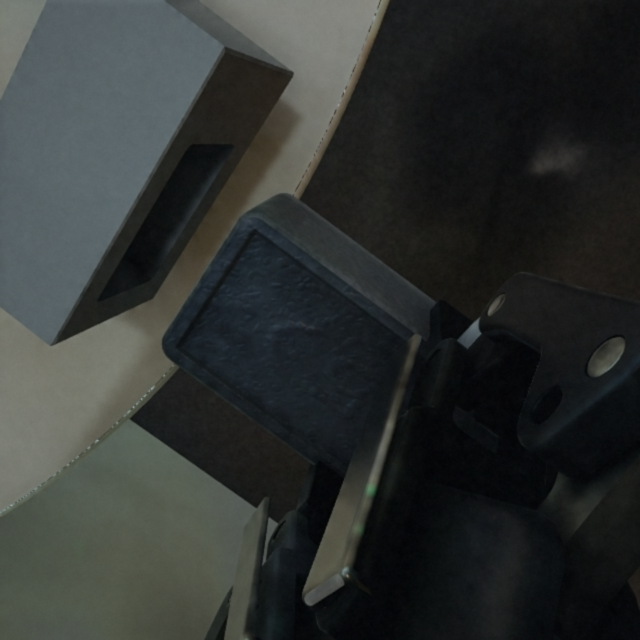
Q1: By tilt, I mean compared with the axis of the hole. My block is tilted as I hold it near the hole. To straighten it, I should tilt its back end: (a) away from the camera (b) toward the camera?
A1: b
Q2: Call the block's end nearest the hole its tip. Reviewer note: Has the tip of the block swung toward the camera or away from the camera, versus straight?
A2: The tip has swung 4° toward the camera.
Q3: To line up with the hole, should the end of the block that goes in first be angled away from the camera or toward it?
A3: away
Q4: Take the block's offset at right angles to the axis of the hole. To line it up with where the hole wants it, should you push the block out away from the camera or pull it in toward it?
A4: Push out
